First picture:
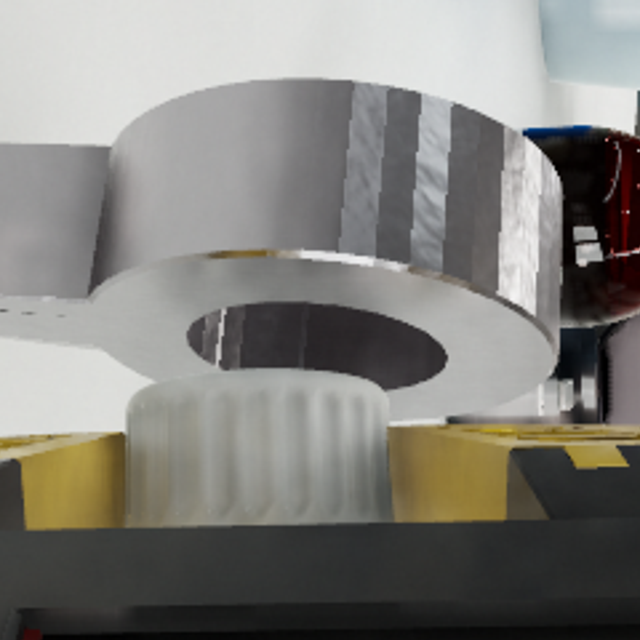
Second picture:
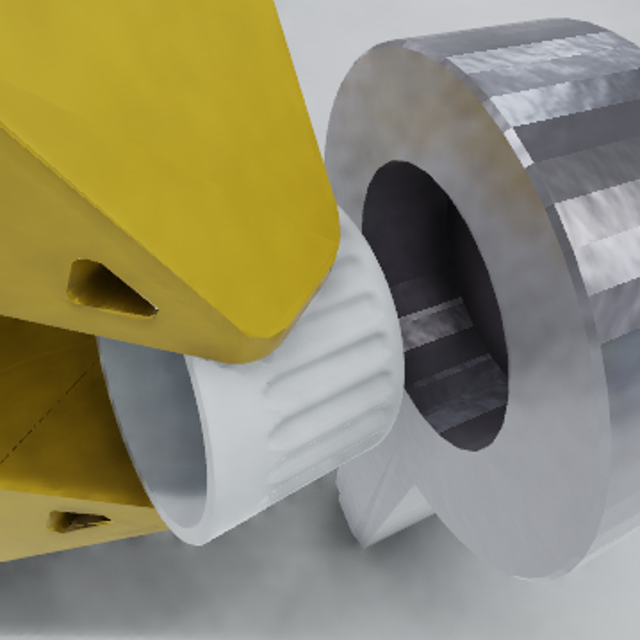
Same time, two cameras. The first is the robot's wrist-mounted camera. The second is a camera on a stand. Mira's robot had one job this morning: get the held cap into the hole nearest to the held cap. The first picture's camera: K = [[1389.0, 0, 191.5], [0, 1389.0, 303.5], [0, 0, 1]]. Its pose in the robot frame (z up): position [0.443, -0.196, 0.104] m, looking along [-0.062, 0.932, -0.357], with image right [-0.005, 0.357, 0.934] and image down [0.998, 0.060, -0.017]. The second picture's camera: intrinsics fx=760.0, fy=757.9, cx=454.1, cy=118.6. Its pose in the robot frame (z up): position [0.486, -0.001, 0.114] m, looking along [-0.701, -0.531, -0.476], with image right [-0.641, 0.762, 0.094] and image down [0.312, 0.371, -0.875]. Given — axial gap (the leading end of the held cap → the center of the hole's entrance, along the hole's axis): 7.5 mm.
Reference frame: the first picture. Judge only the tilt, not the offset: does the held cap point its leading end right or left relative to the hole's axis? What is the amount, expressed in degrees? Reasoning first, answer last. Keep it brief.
Leading end at x=256, y=392
10 mm back along its center line: x=259, y=481
If it were straight, that would be at x=247, y=478
The difference has a component of 12.1 px right
At about 9.11 px/mm, that's 12.1 / 9.11 = 1.3 mm
Its back end leans asin(1.3 / 10) = 7° that way, so its leading end points left
So: 7° left

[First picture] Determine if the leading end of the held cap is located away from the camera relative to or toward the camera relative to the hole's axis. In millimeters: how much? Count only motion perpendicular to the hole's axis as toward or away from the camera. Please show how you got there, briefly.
The first picture: leading end at x=256, y=392, hole at x=315, y=351
The second picture: leading end at x=329, y=311, hole at x=424, y=303
Let g be the gap along the axis, d the offset away from the first picture's camera, and s the offset to the right in the first picture
s ≈ -6.2 mm
In the first picture it looks 5.2 mm out along the axis: 0.94 g + 0.34 d + 0.01 s = 5.2
In the second picture it looks -2.4 mm across the axis (down is positive): 0.91 d - 0.42 s = -2.4
Solving: g = 7.6 mm, d = -5.5 mm
So: 5.5 mm toward

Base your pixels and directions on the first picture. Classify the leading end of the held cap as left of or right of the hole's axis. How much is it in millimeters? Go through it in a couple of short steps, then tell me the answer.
Leading end at x=256, y=392, hole at x=315, y=351
Gap along the axis ≈ 7.5 mm
Pushed straight in, it lands at x=263, y=329
Its miss has a component of 54.1 px left
Scale that way ≈ 8.66 px/mm
Offset = 54.1 / 8.66 = 6.2 mm
So: 6.2 mm left

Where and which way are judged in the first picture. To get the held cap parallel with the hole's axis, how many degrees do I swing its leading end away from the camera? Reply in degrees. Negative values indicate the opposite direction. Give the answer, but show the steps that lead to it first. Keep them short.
Leading end at x=256, y=392
10 mm back along its center line: x=259, y=481
If it were straight, that would be at x=247, y=478
The difference has a component of 2.8 px away from the camera
At about 2.25 px/mm, that's 2.8 / 2.25 = 1.2 mm
Its back end leans asin(1.2 / 10) = 7° that way, so its leading end points toward the camera
So: 7
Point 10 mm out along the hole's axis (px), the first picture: x=307, y=432
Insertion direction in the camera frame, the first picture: [0.12, -0.93, 0.36]
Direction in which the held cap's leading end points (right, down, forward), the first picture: [-0.02, -0.97, 0.25]
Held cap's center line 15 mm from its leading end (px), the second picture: x=196, y=363
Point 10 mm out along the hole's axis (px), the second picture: x=335, y=333
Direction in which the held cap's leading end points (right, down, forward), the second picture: [0.75, -0.17, 0.64]
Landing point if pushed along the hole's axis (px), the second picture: x=390, y=291
